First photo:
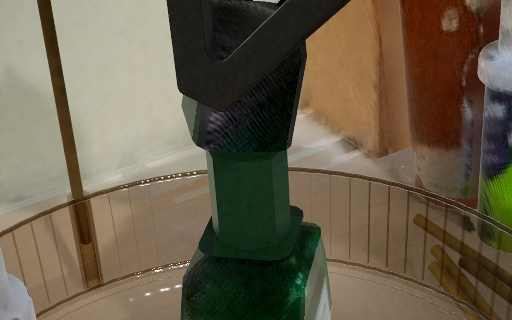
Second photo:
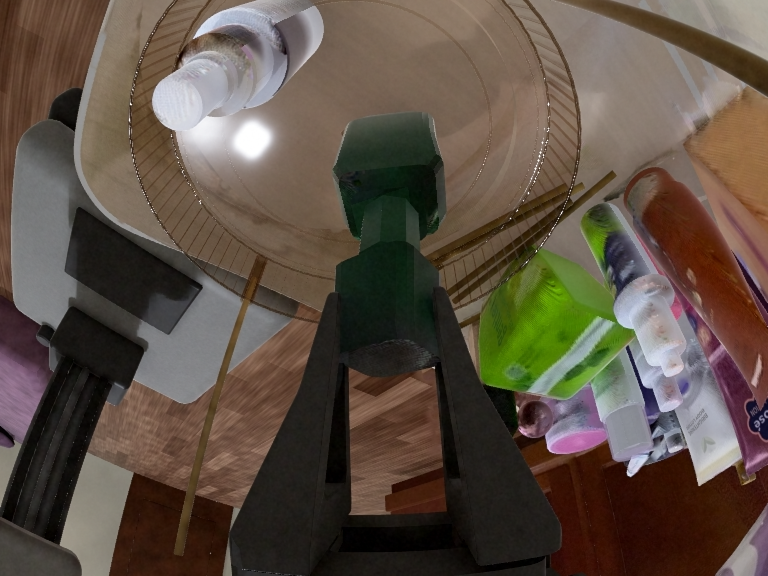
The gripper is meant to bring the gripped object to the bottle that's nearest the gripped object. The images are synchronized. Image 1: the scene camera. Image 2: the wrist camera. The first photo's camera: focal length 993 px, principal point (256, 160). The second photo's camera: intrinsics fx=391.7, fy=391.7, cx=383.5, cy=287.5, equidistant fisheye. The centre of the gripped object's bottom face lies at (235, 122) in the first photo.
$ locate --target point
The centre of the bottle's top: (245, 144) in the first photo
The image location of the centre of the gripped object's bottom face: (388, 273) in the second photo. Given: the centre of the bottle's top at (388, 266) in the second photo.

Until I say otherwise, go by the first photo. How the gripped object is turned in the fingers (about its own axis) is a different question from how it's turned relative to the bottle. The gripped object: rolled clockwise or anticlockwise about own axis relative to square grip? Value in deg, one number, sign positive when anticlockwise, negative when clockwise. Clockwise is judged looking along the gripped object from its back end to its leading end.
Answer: 31

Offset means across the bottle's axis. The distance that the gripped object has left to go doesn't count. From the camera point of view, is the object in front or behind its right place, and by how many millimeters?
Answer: Behind, 1 mm

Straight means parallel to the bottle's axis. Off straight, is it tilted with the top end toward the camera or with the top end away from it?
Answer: Top toward

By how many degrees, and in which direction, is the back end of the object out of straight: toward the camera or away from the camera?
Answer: 4°, toward the camera

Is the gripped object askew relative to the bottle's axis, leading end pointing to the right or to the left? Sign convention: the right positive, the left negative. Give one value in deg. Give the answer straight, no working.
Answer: -12

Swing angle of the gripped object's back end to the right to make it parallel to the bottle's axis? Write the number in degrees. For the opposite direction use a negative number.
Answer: -12
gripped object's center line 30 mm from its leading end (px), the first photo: (251, 29)
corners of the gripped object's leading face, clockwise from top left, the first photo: (177, 95), (270, 97), (296, 151), (195, 151)
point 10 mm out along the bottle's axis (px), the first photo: (243, 113)
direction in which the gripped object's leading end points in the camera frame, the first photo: [-0.15, 0.83, 0.54]
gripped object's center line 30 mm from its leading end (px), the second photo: (388, 354)
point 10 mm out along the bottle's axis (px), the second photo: (387, 286)
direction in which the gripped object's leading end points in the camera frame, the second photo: [0.01, -0.85, 0.52]
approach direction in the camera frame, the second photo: [0.03, -0.72, 0.69]
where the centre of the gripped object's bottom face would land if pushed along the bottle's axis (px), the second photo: (389, 260)
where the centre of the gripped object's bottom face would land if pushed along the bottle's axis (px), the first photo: (236, 142)
